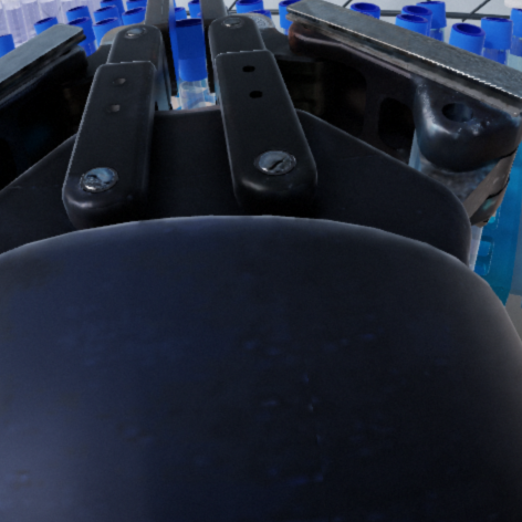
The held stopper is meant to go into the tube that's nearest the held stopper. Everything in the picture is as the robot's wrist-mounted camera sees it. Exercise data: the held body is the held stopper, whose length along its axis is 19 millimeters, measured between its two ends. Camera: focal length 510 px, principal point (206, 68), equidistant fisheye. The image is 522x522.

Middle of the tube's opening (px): (195, 84)
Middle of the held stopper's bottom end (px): (194, 77)
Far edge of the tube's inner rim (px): (194, 79)
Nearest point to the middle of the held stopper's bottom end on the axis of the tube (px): (194, 77)
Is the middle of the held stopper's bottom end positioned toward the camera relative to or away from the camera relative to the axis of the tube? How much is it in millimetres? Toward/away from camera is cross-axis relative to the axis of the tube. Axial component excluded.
0 mm
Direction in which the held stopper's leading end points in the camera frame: [0.11, 0.95, 0.28]
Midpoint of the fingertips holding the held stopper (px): (186, 7)
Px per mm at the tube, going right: 3.0
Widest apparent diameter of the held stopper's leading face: 30 px
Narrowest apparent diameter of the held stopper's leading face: 9 px
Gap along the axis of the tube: 3 mm
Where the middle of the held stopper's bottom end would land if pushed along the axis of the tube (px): (195, 84)
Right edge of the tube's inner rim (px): (210, 82)
